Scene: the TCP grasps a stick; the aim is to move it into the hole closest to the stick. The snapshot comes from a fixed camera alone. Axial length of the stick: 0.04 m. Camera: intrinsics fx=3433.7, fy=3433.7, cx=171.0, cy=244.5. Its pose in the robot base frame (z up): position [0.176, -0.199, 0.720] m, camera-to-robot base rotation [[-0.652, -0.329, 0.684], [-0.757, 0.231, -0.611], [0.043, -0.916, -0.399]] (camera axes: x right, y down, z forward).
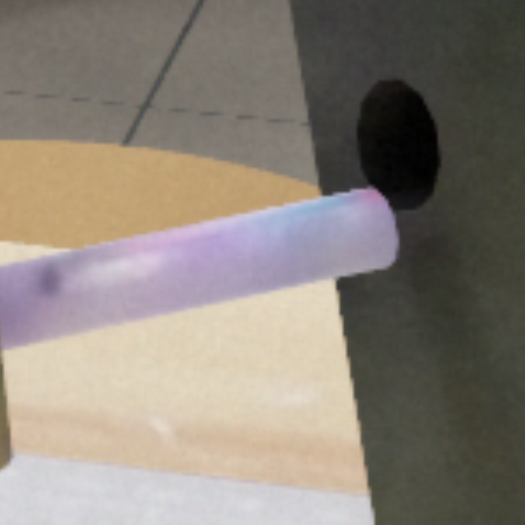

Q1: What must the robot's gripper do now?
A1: Tilt the stick's rear end 10 degrees toward the camera, pivoting on its leading end. Shift the stick 5.0 mm up in the image. Then guide it straight in.
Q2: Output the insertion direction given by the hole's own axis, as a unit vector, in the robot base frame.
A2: [-0.15, -0.99, 0.00]
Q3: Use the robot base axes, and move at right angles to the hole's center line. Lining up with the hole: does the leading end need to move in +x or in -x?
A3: +x
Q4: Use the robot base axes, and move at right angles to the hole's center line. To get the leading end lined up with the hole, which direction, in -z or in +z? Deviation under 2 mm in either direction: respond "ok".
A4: +z
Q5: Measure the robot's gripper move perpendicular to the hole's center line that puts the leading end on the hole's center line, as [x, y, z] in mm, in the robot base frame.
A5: [2.3, -0.4, 4.4]
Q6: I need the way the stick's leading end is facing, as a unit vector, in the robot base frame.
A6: [-0.30, -0.95, 0.09]
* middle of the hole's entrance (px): (397, 146)
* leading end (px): (379, 226)
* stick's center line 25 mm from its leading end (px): (26, 304)
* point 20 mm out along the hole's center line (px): (142, 197)
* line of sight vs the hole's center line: 56 degrees
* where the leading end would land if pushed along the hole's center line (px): (413, 219)
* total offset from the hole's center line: 5.0 mm
